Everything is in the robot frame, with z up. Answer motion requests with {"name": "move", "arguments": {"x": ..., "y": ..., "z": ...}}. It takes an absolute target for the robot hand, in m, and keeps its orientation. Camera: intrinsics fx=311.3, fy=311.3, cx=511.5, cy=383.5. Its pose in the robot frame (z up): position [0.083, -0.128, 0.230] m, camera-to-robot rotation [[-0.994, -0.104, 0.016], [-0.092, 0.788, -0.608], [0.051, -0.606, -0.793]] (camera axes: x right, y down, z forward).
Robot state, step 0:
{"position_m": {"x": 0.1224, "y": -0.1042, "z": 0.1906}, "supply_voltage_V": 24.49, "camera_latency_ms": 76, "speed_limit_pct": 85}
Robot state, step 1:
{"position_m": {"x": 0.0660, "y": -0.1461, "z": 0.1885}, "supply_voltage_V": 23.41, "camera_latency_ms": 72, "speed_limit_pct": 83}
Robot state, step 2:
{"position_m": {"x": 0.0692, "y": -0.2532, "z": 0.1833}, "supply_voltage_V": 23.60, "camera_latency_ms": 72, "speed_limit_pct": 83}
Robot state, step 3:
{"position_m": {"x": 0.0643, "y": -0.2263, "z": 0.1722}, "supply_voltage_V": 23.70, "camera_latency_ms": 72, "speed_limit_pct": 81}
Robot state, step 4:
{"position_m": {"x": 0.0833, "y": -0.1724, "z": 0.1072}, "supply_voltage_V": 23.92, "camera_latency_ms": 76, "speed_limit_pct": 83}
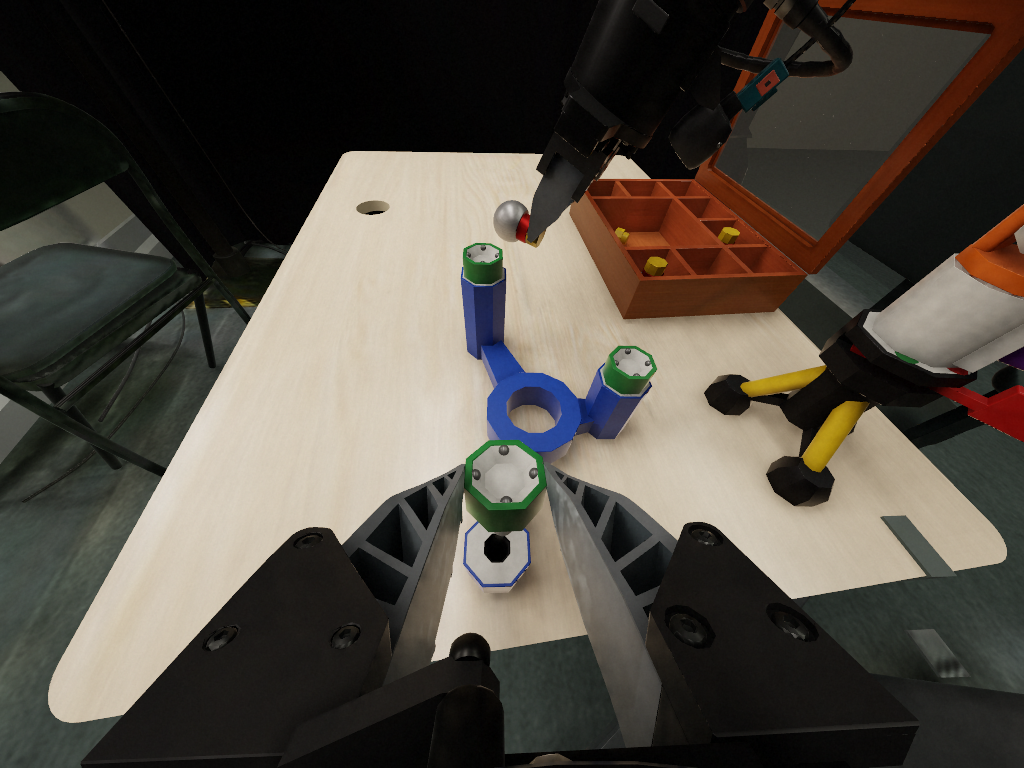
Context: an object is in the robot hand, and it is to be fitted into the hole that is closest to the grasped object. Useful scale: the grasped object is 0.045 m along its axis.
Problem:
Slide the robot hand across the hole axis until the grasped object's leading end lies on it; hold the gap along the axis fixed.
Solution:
{"name": "move", "arguments": {"x": 0.0849, "y": -0.1686, "z": 0.1072}}
